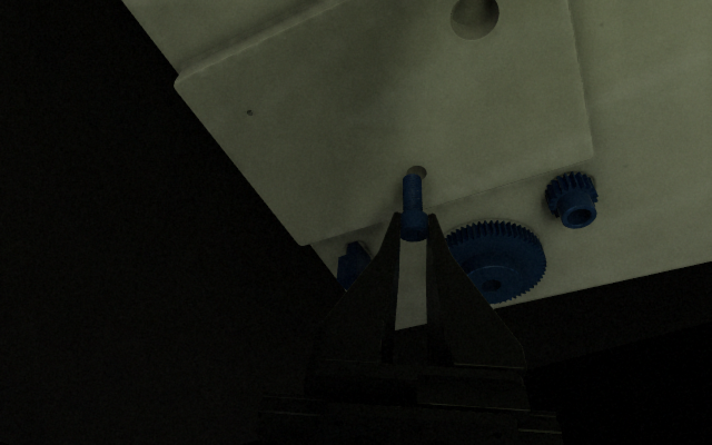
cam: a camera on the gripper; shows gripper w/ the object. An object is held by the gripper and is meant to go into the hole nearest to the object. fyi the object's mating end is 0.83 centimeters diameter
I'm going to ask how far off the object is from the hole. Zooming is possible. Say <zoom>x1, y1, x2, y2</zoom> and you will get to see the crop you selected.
<zoom>320, 100, 470, 250</zoom>
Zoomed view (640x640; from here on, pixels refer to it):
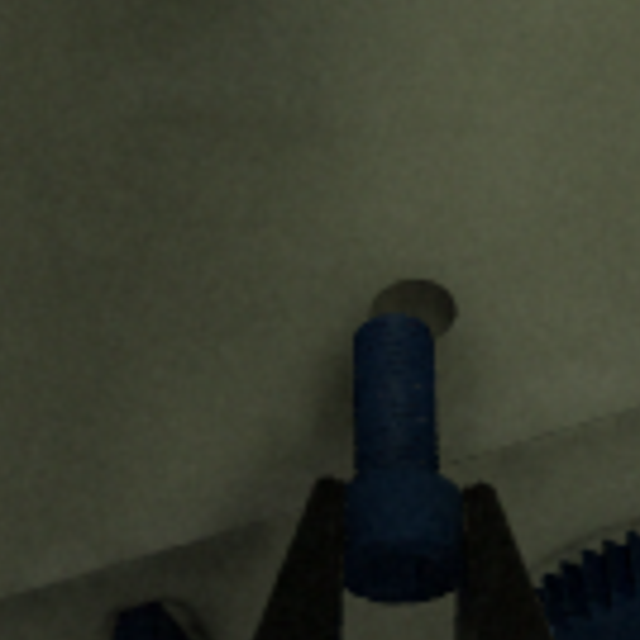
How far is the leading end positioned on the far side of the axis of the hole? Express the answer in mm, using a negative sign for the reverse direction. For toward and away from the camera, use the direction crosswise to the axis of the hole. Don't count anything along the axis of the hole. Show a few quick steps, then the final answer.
Leading end at [393, 338], hole at [413, 313]
Gap along the axis ≈ 10.1 mm
Pushed straight in, it lands at [390, 277]
Its miss has a component of 37.5 px closer to the camera
Scale that way ≈ 7.37 px/mm
Offset = 37.5 / 7.37 = 5.1 mm
Answer: -5.1
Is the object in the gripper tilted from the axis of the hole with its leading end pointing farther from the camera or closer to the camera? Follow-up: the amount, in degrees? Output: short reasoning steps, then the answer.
If it were straight, the object would be seen about 39° from end-on
It's seen about 53° from end-on
Its rear end leans 53 - 39 = 14° farther from the camera, so its leading end points closer to the camera
Answer: Closer, 14°
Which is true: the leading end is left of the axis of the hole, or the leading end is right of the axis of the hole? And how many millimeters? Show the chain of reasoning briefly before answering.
Leading end at [393, 338], hole at [413, 313]
Gap along the axis ≈ 10.1 mm
Pushed straight in, it lands at [390, 277]
Its miss has a component of 20.6 px left
Scale that way ≈ 9.49 px/mm
Offset = 20.6 / 9.49 = 2.2 mm
Answer: Left, 2.2 mm
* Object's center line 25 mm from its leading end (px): [400, 545]
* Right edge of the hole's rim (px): [455, 310]
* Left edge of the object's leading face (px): [352, 340]
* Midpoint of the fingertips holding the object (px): [408, 529]
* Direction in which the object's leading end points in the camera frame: [0.03, -0.85, 0.53]
